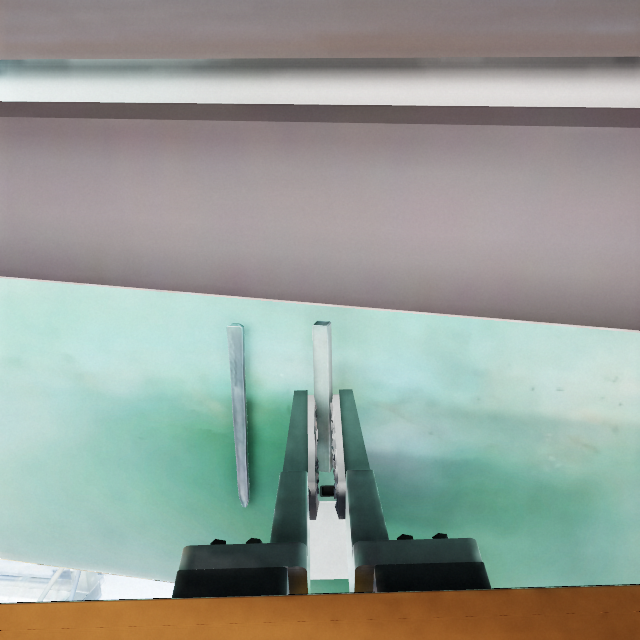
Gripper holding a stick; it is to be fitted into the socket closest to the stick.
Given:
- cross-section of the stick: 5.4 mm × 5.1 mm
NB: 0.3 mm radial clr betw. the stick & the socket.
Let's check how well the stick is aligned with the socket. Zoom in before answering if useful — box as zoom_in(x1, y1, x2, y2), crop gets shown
zoom_in(260, 360, 400, 500)
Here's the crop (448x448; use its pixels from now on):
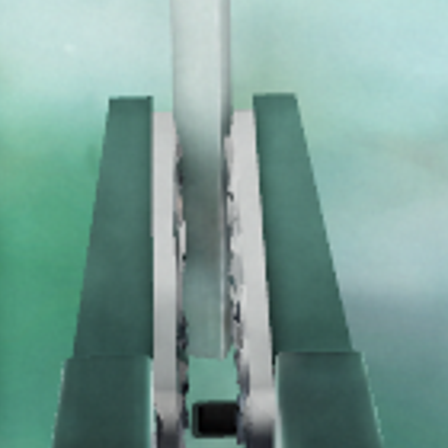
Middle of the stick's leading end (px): (208, 345)
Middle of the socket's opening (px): (224, 419)
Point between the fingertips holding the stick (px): (204, 161)
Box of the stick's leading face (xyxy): [178, 329, 237, 362]
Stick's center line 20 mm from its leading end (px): (204, 176)
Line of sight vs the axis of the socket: 59.3°
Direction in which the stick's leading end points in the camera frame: [0.02, 0.95, 0.30]
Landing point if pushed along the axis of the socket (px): (210, 420)
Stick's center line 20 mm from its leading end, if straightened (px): (203, 172)
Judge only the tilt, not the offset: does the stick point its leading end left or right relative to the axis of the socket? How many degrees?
Left, 0.2°
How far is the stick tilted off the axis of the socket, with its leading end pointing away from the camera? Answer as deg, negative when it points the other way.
+2.8
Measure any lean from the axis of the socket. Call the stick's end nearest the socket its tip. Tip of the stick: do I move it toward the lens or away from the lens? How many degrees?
Toward the lens, 2.8°
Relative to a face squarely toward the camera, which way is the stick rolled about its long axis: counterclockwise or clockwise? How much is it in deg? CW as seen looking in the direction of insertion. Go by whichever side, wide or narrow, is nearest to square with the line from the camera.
Can't tell exactly from this view: probably between 31.0° clockwise and 2.0° clockwise. A closer look or another angle would help.
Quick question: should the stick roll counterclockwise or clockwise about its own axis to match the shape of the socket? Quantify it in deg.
Can't tell exactly from this view: probably between 3.0° counterclockwise and 32.0° counterclockwise. I'd look again from closer, or from another side.
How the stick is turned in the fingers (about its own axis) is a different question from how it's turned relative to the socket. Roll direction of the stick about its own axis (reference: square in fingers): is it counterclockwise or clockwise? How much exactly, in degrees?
Unclear from this view: somewhere between 35.0° clockwise and 7.0° clockwise. I'd look again from closer, or from another side.
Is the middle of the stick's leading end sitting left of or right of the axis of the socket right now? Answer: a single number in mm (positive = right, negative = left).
-1.6
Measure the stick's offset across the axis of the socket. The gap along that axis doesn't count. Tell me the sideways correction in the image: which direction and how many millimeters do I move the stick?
Right, 1.6 mm
